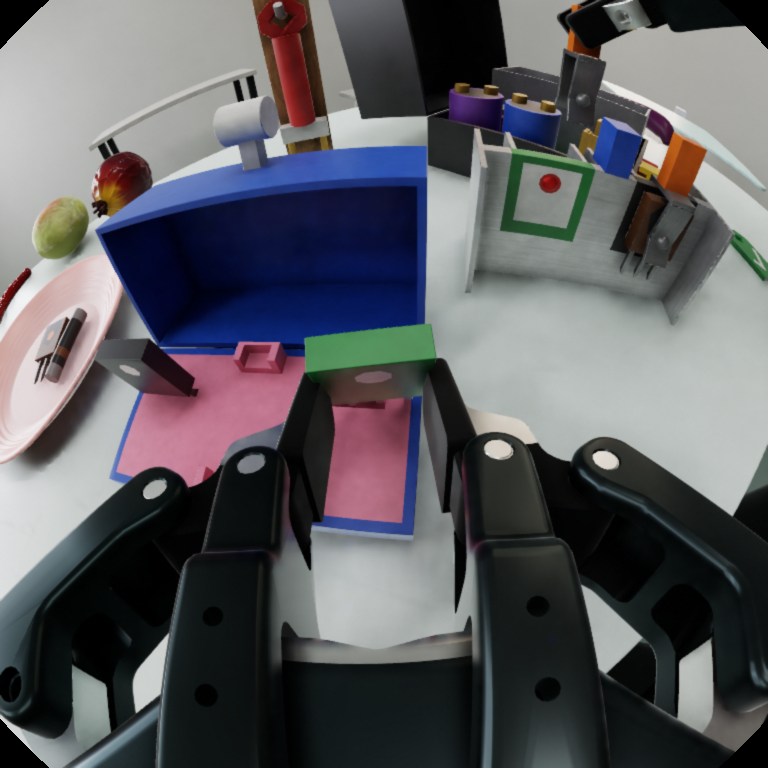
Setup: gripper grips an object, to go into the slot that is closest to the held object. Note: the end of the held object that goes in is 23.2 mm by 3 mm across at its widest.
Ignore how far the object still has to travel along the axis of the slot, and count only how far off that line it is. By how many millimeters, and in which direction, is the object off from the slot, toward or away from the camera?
3 mm toward the camera
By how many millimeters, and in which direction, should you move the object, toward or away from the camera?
3 mm away from the camera
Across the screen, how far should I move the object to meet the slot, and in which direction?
10 mm to the left
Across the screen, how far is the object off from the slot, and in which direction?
10 mm to the right
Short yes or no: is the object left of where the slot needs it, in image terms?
No
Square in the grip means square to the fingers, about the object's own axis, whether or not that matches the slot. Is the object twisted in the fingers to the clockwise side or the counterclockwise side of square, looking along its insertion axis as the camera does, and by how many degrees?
the counterclockwise side, 2 degrees
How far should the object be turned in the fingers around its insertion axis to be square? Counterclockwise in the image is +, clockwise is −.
-2°
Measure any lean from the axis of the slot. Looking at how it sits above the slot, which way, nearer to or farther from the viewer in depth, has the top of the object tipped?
Toward the viewer
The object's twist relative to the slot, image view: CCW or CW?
CCW
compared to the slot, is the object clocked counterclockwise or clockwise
counterclockwise
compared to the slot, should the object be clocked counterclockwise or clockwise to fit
clockwise
